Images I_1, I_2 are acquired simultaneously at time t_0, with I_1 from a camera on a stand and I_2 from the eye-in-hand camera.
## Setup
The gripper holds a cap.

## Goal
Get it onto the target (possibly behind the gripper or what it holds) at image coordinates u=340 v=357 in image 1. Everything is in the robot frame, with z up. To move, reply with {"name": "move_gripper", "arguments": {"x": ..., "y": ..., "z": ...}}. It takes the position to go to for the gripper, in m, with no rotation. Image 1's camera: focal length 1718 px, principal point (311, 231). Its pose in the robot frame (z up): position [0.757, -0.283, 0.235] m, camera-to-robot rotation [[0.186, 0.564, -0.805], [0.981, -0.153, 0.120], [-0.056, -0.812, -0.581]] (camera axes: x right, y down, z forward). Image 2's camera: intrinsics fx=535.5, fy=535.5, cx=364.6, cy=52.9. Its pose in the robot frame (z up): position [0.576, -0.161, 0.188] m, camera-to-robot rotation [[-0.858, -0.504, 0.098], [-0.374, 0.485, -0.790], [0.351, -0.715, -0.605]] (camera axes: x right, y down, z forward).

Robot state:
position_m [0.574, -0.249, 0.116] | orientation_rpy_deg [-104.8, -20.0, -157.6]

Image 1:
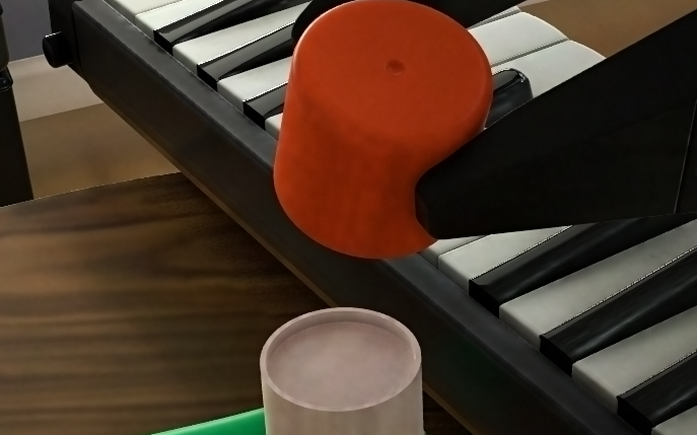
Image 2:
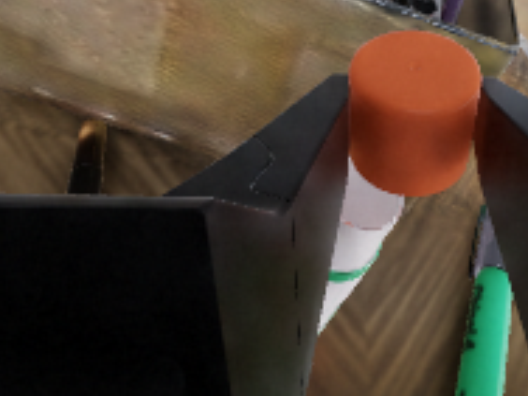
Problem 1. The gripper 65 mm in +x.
{"name": "move_gripper", "arguments": {"x": 0.639, "y": -0.249, "z": 0.116}}
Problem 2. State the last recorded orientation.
[-104.8, -20.0, -157.6]
